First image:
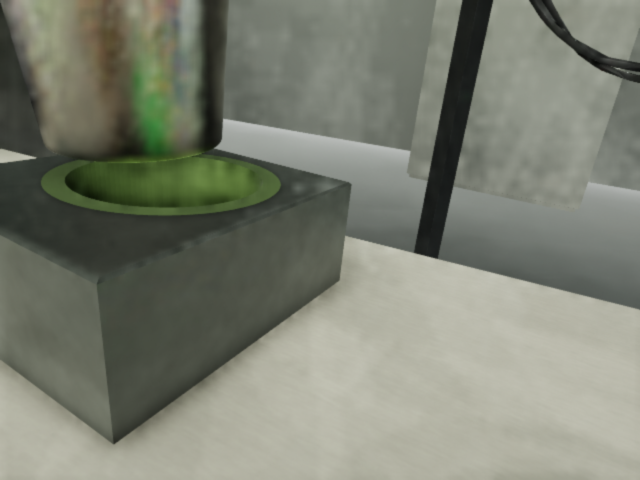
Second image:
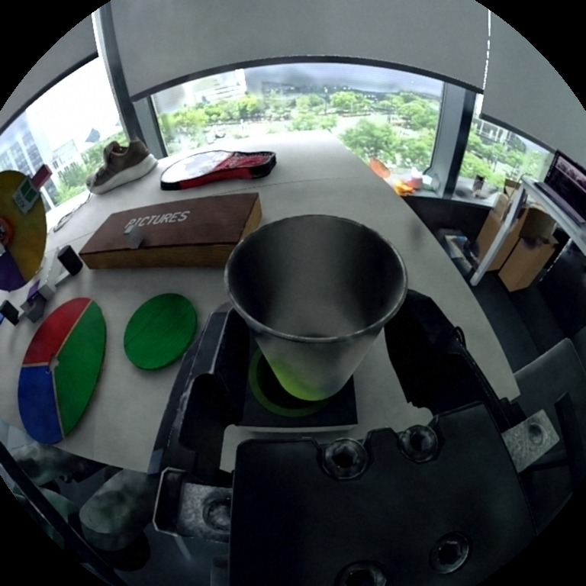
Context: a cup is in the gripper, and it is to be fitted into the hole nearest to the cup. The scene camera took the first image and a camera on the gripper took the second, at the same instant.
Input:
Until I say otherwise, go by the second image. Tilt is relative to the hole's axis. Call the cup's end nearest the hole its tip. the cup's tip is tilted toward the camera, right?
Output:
yes
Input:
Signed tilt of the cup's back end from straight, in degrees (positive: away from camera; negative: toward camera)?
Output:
+3°
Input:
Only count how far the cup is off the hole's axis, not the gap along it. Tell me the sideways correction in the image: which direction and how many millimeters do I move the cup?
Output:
Left, 11.5 mm
